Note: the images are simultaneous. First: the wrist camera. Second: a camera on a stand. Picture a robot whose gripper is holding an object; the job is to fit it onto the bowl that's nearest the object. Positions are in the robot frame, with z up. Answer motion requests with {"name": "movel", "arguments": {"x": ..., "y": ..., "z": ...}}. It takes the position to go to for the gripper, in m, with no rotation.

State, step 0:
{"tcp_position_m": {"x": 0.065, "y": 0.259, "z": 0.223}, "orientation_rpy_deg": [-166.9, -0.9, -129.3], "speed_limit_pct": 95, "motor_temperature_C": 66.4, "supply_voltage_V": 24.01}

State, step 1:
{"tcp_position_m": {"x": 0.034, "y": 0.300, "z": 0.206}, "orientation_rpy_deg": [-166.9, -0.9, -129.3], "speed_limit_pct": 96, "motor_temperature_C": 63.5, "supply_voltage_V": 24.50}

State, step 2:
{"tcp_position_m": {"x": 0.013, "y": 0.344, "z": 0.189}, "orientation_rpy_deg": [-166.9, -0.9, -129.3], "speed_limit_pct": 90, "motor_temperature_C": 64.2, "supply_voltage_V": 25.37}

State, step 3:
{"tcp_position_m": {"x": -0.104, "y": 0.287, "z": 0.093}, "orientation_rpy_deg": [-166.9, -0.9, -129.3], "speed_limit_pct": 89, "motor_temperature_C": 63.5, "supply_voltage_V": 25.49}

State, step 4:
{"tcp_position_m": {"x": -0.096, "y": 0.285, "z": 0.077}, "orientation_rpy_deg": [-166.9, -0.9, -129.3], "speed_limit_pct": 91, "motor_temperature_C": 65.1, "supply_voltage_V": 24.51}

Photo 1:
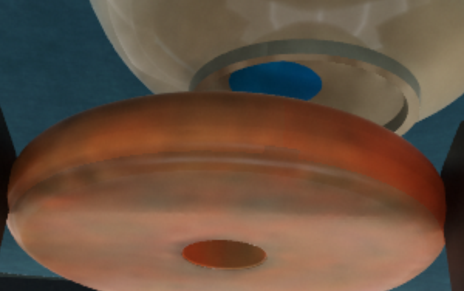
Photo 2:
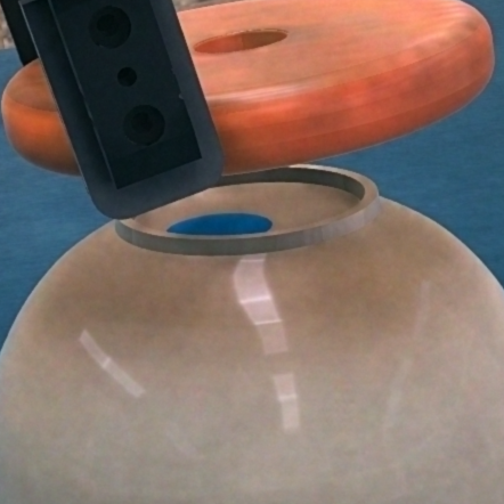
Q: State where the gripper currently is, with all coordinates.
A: {"x": -0.096, "y": 0.285, "z": 0.077}
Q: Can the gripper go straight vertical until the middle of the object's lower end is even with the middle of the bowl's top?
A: {"name": "movel", "arguments": {"x": -0.096, "y": 0.285, "z": 0.057}}
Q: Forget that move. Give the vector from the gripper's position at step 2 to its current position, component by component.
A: {"x": -0.109, "y": -0.059, "z": -0.112}
